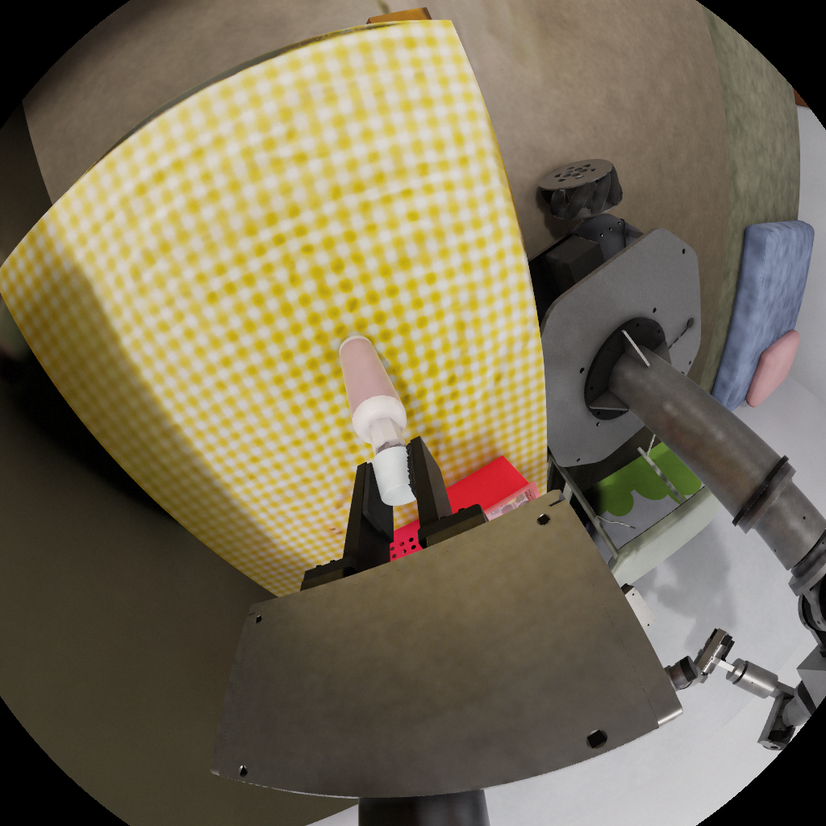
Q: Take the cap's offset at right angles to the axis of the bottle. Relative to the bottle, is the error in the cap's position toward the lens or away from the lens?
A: Away from the lens

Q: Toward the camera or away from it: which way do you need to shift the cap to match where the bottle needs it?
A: Toward

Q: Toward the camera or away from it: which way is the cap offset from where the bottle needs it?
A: Away

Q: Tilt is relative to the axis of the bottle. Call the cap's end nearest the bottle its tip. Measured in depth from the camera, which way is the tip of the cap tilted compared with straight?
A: Toward the camera
